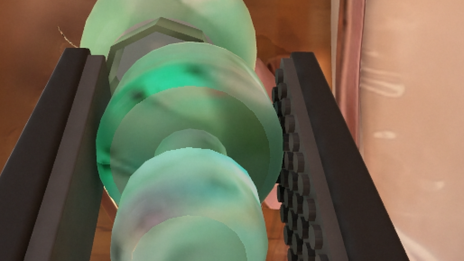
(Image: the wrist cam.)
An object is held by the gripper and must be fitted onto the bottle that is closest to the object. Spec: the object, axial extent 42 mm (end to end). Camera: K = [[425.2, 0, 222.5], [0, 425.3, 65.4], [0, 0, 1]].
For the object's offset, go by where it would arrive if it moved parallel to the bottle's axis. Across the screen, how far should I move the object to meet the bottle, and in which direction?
7.5 mm to the left

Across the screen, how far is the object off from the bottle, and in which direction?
7.5 mm to the right

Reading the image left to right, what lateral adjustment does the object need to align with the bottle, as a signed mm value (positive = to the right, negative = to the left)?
-7.5 mm

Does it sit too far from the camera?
Yes.

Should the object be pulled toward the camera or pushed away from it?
pulled

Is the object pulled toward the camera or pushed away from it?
pushed

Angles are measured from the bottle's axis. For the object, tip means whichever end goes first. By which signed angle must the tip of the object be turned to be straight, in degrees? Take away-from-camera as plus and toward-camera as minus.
+4°

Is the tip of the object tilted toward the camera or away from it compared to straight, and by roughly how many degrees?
Toward the camera, 4°
